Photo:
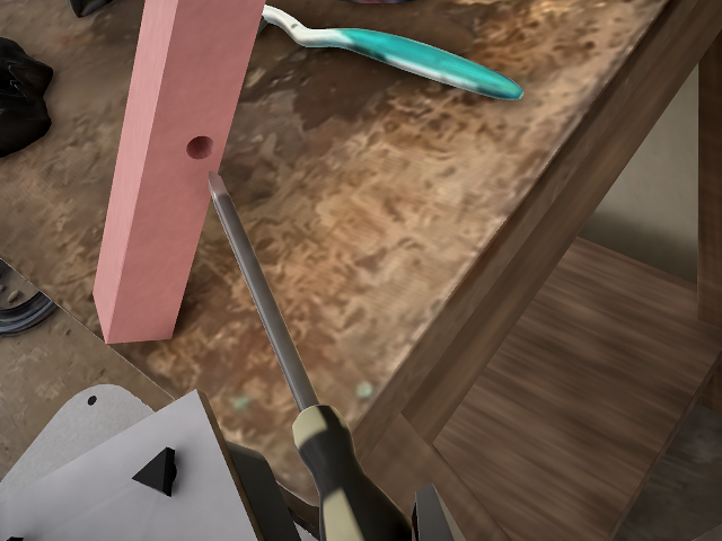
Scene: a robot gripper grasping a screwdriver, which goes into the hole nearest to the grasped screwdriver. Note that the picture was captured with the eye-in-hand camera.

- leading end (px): [210, 171]
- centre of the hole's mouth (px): [200, 147]
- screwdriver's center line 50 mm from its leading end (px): [259, 288]
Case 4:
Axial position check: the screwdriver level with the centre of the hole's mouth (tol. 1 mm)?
no
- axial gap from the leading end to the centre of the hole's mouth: 8.5 mm
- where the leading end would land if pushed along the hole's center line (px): [202, 155]
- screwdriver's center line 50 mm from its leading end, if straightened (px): [260, 284]
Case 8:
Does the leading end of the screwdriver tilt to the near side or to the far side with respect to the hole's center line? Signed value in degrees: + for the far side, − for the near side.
-1
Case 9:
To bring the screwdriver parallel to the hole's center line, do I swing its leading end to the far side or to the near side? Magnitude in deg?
far side, 1°
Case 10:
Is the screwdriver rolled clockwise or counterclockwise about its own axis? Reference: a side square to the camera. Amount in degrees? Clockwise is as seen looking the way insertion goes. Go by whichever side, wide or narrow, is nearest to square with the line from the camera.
clockwise, 17°
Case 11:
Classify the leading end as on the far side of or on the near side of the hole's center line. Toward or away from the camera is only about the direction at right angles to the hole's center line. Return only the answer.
far side
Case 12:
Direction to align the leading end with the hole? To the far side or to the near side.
near side
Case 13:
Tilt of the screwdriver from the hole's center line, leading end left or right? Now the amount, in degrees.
right, 1°
